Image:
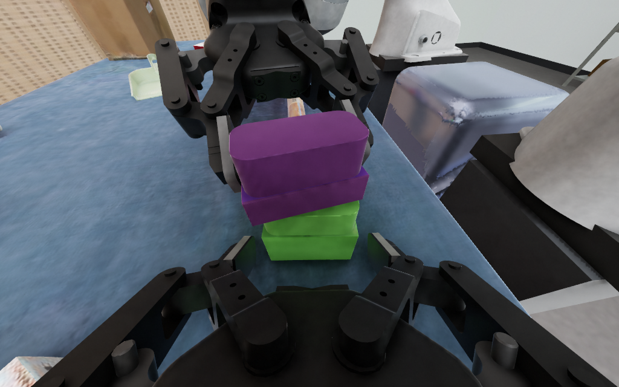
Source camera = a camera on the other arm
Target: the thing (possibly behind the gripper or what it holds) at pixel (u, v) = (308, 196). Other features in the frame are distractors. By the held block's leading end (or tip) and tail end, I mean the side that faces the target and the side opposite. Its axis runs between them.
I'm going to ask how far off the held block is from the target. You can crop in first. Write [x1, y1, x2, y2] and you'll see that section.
[210, 60, 390, 240]
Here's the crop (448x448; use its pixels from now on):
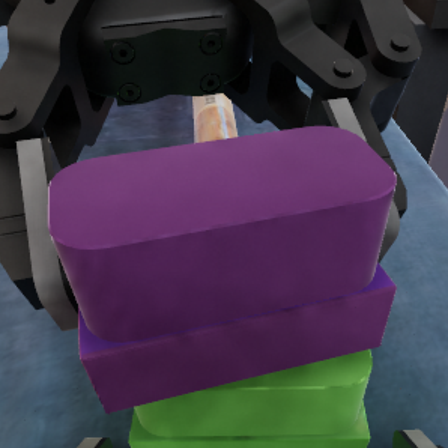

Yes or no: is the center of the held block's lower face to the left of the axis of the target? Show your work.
Leading end at (233, 330), target at (244, 340)
Gap along the axis ≈ 2.8 mm
Pushed straight on, it lands at (233, 338)
Its miss has a component of 11.0 px left
Scale that way ≈ 4.01 px/mm
Offset = 11.0 / 4.01 = 2.7 mm
So: Yes

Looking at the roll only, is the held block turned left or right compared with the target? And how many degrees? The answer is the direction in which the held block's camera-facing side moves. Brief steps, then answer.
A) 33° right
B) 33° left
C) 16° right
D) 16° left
Across its leading end, its midline runs from (100, 360) to (353, 304)
Matched to the target, that would run from (103, 332) to (364, 328)
So it's rolled about 16° right
So: C

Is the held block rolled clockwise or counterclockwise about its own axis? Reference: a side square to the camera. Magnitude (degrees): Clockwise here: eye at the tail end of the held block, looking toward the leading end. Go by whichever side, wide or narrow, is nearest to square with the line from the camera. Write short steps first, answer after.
Across its leading end, its midline runs from (100, 360) to (353, 304)
Square to the camera, that would run from (101, 339) to (362, 322)
So it's rolled about 12° counterclockwise
So: Counterclockwise, 12°

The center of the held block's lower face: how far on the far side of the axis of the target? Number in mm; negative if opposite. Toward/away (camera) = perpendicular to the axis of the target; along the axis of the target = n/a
1.0

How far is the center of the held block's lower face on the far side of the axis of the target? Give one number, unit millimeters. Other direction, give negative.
1.0

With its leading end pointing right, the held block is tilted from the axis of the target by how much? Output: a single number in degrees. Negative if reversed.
0
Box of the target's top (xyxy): [118, 298, 372, 391]
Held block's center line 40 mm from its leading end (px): (223, 181)
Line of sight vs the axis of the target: 41°
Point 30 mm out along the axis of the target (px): (240, 243)
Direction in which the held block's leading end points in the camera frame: [0.02, 0.68, 0.73]
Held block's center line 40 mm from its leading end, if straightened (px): (222, 184)
